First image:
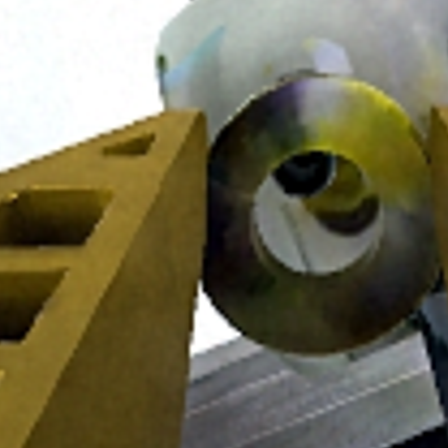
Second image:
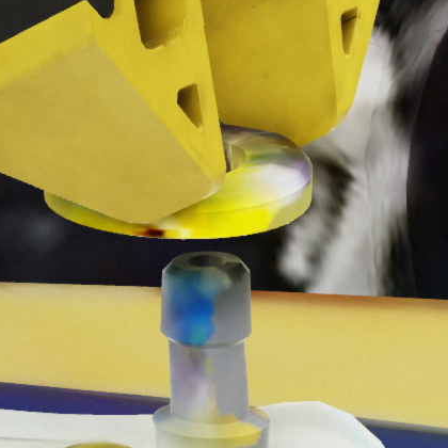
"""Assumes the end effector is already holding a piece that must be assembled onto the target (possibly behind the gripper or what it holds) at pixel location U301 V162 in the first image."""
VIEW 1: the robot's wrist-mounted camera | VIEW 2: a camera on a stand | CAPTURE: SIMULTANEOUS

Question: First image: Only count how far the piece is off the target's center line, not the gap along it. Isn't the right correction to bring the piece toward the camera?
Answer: Yes

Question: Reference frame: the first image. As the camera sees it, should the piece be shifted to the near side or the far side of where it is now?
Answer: the near side

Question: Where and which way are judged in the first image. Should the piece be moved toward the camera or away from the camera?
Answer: toward the camera

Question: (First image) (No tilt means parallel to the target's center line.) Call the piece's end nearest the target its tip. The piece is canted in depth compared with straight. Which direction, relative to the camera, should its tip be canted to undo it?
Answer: Toward the camera

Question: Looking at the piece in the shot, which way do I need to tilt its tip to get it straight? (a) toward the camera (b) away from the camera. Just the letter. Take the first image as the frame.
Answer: a

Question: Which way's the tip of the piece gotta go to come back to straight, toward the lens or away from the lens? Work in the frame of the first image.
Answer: Toward

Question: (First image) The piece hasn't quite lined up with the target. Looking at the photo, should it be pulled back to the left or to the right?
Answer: It should be pulled back to the left.
